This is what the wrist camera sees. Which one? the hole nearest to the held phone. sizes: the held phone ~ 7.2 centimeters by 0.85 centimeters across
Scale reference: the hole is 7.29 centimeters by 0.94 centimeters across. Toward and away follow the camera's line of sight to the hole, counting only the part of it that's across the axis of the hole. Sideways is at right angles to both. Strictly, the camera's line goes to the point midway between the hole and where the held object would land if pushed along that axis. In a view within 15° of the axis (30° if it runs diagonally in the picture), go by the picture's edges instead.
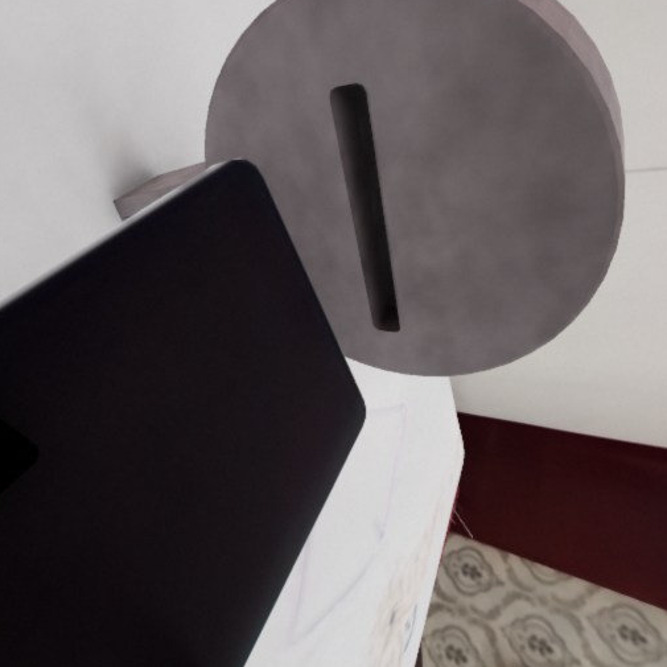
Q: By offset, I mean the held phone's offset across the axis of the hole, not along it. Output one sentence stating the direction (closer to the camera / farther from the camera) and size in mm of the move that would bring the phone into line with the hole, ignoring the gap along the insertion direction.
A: Move it 2.0 mm closer to the camera.
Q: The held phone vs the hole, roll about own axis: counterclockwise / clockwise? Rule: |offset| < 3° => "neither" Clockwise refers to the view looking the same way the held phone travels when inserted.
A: counterclockwise
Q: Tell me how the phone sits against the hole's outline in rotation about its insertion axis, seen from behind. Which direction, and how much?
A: Counterclockwise, 9 degrees
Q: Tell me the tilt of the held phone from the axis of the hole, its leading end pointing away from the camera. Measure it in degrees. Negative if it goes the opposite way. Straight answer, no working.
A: 0
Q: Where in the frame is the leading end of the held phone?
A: [310, 305]
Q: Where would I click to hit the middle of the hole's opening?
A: [370, 231]
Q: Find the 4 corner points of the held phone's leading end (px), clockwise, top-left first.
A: [228, 166], [258, 156], [370, 407], [344, 404]
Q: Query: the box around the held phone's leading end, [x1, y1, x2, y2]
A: [228, 156, 370, 407]
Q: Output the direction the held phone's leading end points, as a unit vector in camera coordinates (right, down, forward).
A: [0.46, -0.62, 0.63]
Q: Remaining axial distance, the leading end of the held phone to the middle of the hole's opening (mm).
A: 33.1 mm
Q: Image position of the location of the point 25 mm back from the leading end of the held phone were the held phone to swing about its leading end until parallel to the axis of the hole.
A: [249, 383]
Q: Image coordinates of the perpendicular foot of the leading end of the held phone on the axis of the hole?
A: [315, 301]
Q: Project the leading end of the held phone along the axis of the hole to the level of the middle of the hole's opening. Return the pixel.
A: [365, 235]
